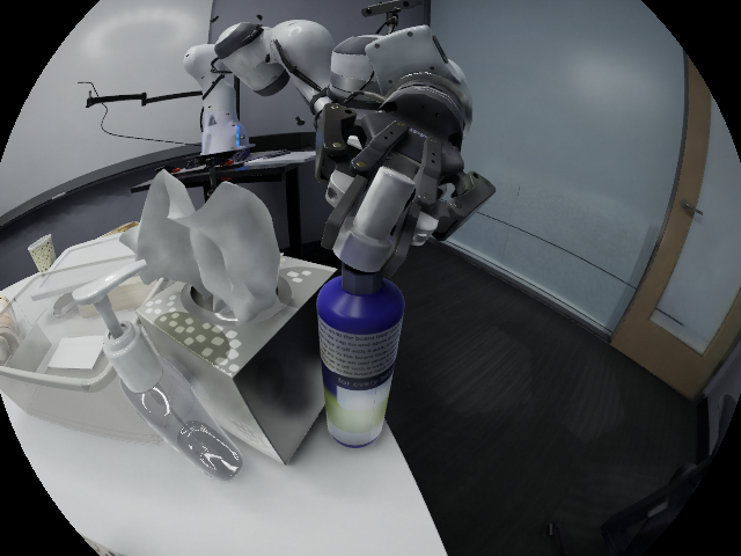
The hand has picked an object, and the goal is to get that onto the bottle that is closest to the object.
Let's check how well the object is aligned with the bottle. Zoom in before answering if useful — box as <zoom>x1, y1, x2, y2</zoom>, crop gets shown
<zoom>250, 140, 440, 330</zoom>
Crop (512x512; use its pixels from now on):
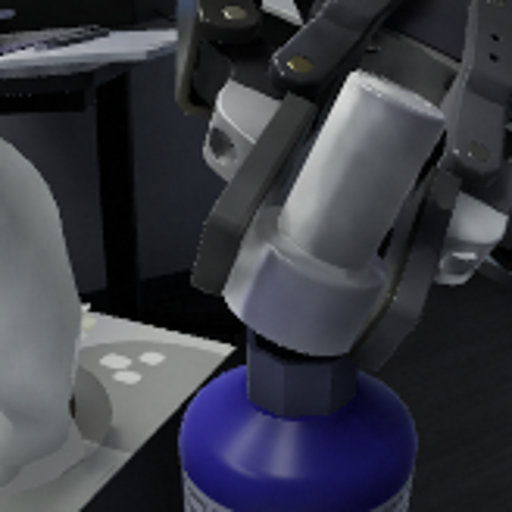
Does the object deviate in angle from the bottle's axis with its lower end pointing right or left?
Left
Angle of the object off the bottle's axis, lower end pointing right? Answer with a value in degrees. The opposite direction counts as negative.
-22
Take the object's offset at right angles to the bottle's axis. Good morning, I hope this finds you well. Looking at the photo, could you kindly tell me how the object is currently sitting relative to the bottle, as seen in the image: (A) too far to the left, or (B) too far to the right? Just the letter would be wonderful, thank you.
A
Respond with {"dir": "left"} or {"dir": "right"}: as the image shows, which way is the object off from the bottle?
{"dir": "left"}
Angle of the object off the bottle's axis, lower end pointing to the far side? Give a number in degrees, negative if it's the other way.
4
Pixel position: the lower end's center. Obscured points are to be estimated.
(290, 308)
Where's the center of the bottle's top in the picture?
(302, 336)
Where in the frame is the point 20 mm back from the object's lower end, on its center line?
(334, 221)
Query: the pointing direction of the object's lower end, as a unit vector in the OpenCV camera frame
[-0.42, 0.74, 0.52]
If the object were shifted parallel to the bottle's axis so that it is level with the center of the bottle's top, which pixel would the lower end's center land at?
(289, 335)
